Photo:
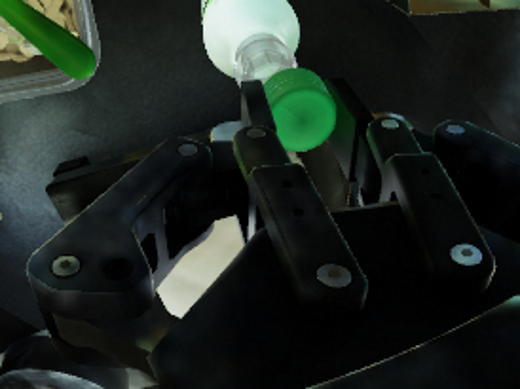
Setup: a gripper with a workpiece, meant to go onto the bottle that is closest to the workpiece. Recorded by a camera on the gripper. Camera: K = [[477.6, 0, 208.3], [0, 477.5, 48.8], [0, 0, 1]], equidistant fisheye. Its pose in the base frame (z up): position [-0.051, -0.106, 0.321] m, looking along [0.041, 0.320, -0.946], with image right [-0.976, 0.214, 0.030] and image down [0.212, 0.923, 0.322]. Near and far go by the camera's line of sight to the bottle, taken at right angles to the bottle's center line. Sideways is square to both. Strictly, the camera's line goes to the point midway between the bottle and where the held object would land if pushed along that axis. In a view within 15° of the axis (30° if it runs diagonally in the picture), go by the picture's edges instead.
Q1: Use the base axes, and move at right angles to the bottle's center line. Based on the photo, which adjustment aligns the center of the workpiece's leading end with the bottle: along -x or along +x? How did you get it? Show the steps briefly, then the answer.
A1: Move right ≈ -4.9 mm, along [-0.98, -0.20, 0.00]
Move to the far side ≈ -5.1 mm, along [-0.20, 0.98, 0.00]
x: -4.9 × -0.98 + -5.1 × -0.2 = 5.8 mm
So: +x

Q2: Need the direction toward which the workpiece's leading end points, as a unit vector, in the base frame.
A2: [0.00, -0.01, -1.00]

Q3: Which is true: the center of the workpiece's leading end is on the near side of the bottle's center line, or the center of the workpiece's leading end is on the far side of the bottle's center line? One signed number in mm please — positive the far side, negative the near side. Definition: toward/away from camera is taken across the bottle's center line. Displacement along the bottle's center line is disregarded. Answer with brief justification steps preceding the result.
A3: Leading end at (291, 98), bottle at (272, 87)
Gap along the axis ≈ 4.1 mm
Pushed straight on, it lands at (289, 93)
Its miss has a component of 12.5 px to the far side
Scale that way ≈ 2.44 px/mm
Offset = 12.5 / 2.44 = 5.1 mm
So: 5.1

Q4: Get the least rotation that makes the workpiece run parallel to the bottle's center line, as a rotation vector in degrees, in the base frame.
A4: [1, 0, 0]

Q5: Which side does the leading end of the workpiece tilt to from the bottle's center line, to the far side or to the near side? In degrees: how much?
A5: Near side, 1°

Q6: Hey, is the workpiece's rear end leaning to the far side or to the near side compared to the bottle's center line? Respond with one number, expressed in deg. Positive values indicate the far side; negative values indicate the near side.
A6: 1

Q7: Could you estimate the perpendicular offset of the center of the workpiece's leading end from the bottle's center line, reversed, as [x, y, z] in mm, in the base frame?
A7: [5.8, -4.0, 0.0]

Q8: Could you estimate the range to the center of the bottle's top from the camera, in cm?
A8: 17.6 cm

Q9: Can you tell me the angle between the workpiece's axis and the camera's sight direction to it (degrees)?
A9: 28°

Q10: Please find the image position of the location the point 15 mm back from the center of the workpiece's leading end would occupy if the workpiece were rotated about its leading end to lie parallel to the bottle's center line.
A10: (300, 116)
